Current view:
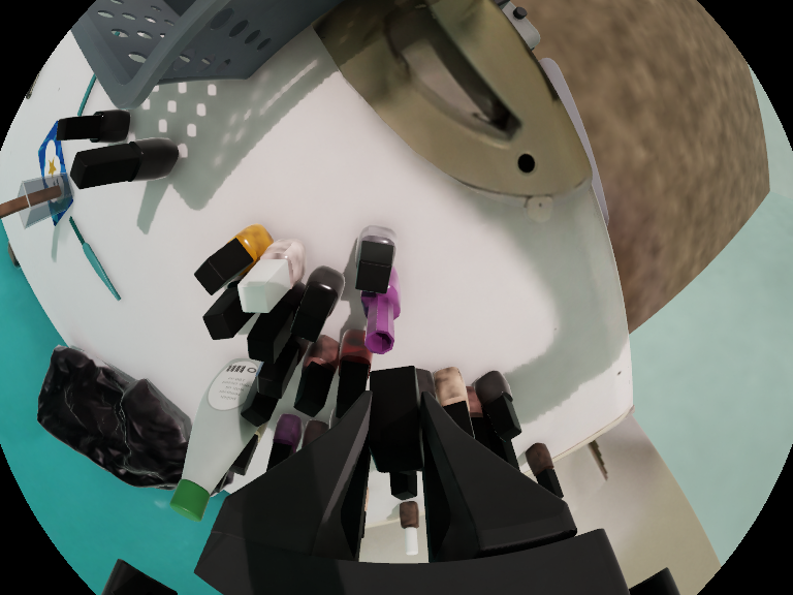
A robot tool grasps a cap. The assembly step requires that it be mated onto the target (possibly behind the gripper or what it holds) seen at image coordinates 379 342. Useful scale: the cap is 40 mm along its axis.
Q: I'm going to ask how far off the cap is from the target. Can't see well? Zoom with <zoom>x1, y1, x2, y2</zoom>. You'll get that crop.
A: <zoom>250, 280, 490, 520</zoom>
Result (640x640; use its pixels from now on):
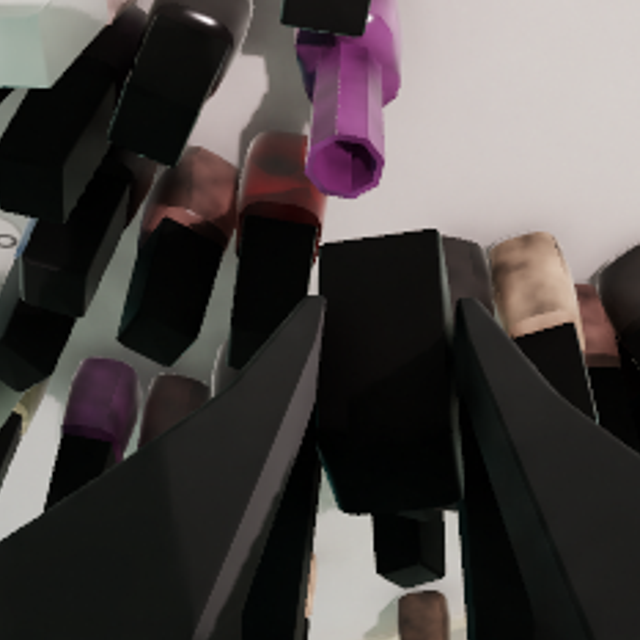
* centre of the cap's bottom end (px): [387, 283]
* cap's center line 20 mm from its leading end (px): [389, 369]
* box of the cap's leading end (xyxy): [316, 226, 453, 334]
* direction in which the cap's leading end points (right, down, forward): [-0.02, -0.36, 0.93]
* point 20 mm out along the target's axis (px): [341, 237]
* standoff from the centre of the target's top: 24.8 mm
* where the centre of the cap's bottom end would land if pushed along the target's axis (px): [383, 193]

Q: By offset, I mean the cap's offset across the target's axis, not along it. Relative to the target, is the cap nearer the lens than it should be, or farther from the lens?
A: Farther

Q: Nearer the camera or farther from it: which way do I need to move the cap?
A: Nearer the camera.

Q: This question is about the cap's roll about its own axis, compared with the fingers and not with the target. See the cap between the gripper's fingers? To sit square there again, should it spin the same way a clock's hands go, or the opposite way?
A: It should spin the same way as a clock's hands, by 9.8°.

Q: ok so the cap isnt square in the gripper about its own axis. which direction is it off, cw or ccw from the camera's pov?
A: ccw

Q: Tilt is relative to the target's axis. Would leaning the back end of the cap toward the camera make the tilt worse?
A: Yes

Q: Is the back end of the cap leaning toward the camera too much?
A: Yes

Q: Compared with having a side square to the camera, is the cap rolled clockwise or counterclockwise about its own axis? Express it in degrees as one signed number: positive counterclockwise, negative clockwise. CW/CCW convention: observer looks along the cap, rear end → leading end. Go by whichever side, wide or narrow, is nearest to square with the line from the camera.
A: 7.6
